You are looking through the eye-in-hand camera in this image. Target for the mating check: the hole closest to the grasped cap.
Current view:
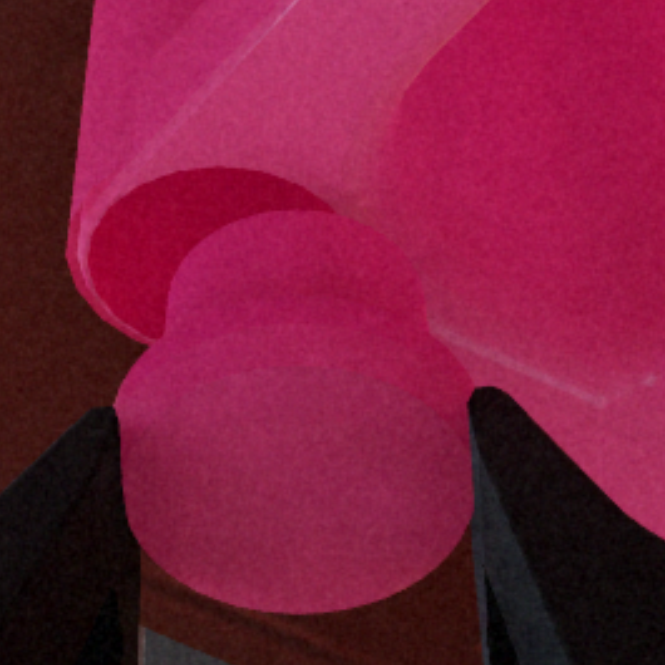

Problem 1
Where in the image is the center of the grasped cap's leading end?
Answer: (296, 309)
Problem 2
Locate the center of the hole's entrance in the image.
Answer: (221, 263)
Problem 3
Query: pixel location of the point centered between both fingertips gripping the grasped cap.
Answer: (300, 464)
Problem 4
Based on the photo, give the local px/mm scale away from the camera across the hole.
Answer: 7.8
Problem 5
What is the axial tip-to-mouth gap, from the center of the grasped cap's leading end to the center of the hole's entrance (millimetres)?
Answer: 7 mm
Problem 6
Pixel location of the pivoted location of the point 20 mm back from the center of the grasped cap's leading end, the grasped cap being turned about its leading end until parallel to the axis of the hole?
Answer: (299, 511)
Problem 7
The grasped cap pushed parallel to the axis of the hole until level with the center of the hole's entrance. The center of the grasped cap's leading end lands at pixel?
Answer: (295, 245)
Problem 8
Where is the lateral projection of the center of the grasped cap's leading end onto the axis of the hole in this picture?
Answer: (220, 327)
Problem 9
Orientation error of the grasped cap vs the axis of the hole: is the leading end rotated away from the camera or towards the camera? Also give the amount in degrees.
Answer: away, 5°
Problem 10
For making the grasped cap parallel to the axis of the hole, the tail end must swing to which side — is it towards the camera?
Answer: no
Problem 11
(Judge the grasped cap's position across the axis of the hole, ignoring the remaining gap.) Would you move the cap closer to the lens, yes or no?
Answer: No
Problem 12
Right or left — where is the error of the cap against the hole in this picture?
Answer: Right
